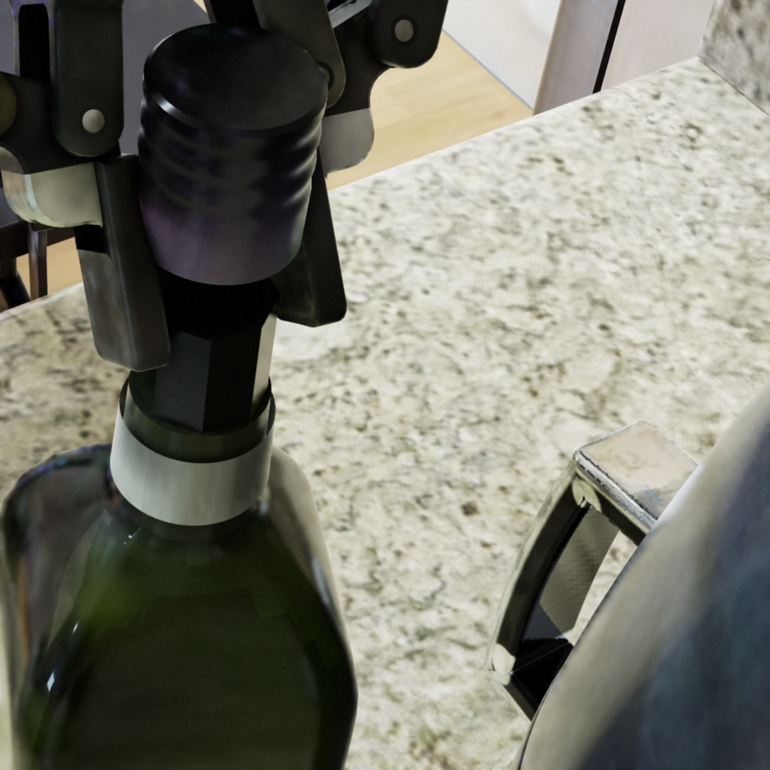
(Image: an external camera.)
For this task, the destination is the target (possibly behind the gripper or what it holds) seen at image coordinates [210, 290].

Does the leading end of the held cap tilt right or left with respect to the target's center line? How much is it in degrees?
1° left
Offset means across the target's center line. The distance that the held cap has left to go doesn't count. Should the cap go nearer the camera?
Yes
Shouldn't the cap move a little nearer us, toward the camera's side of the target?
Yes
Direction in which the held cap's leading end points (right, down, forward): [-0.16, 0.68, 0.71]
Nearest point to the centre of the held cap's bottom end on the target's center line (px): (215, 236)
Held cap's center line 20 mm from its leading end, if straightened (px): (225, 138)
